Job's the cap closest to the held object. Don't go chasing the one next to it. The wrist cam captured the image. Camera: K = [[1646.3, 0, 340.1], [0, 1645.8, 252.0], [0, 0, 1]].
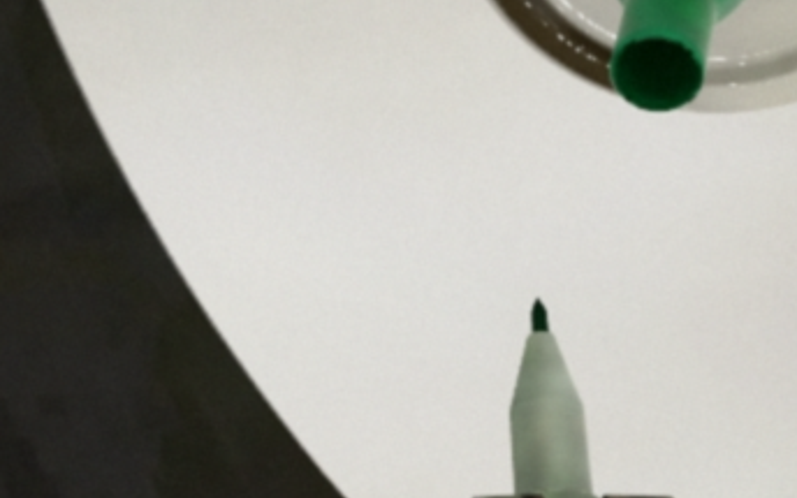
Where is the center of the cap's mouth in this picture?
(656, 74)

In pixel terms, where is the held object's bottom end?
(537, 295)

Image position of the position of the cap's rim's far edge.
(648, 107)

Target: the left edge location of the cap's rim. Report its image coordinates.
(615, 65)

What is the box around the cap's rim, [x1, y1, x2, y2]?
[615, 38, 698, 108]

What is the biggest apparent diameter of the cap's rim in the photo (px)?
84 px

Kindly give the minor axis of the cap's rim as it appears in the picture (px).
70 px

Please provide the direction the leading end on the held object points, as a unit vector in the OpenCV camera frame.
[-0.02, -0.89, 0.45]

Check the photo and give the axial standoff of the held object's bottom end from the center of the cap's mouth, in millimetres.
18 mm

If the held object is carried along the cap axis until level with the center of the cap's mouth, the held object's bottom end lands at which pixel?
(561, 202)

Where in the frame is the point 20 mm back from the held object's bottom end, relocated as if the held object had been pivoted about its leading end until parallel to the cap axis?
(505, 415)

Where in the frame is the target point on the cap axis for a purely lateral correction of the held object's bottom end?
(637, 165)

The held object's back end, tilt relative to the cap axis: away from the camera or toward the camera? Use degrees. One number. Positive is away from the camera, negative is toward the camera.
23.7

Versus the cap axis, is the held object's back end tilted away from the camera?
Yes

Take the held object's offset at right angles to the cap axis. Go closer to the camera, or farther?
Closer.

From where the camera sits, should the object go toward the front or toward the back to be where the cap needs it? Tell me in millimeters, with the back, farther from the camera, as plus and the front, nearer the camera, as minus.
-21 mm

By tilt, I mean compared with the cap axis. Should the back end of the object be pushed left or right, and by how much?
Left, 16.8°

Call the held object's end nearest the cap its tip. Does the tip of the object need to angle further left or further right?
Further right
